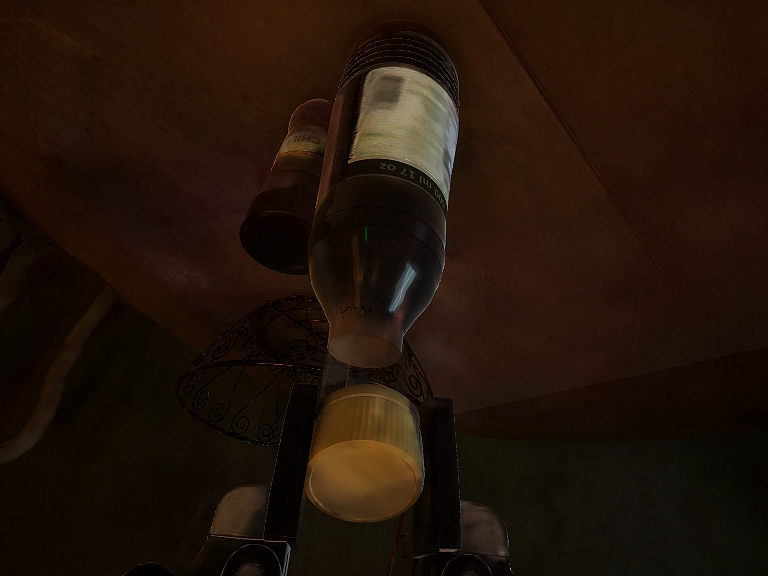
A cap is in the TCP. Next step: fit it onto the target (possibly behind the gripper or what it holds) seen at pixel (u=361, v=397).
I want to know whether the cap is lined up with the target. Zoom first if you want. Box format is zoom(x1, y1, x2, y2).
zoom(260, 320, 450, 510)
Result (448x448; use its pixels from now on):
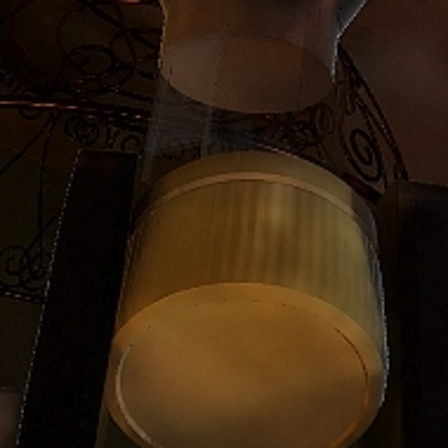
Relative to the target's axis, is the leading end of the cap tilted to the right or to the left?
left
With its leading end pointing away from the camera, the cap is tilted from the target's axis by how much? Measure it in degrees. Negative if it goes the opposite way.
27
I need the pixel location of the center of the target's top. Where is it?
(239, 182)
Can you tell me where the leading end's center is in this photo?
(251, 252)
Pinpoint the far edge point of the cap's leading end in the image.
(242, 342)
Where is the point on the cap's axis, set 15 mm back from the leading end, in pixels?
(245, 353)
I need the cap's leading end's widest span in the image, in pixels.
255
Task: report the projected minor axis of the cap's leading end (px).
192
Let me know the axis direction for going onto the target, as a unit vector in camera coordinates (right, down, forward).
[0.08, -0.80, 0.59]
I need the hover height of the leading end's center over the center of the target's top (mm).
9.1
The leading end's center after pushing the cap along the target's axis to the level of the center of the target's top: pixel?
(258, 184)
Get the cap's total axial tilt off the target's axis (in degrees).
27
